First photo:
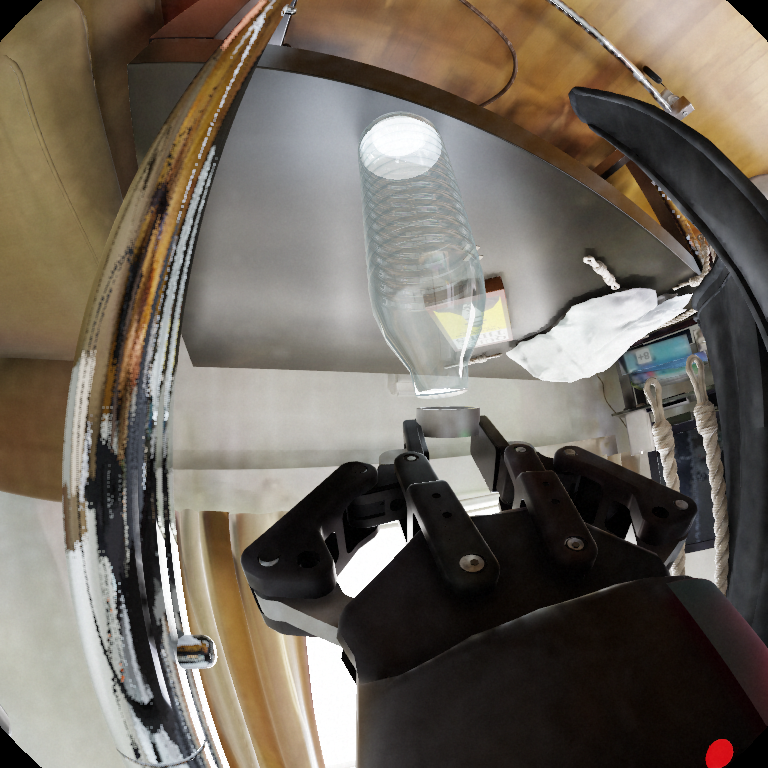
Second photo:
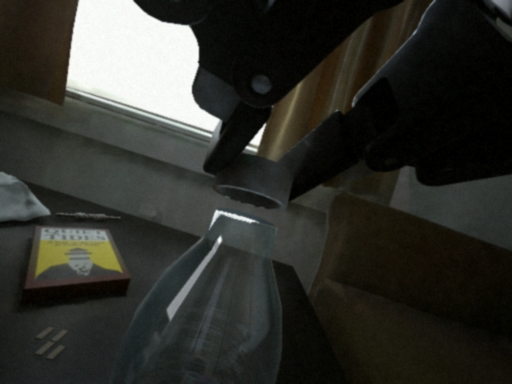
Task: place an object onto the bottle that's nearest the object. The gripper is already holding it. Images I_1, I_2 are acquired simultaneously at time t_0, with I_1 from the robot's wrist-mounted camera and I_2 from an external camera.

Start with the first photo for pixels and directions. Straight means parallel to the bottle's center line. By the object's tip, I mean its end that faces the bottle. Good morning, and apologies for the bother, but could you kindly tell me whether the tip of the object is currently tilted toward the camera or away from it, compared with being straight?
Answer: Toward
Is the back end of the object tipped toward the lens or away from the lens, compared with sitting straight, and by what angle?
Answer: Away from the lens, 14.0°
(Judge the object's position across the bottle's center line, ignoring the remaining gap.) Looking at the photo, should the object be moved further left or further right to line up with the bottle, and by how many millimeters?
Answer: Further left, 1.6 mm
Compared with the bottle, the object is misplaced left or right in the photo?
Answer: Right
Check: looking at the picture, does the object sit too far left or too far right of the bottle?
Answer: Too far right
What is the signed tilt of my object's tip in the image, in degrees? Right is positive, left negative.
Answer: 6.8°
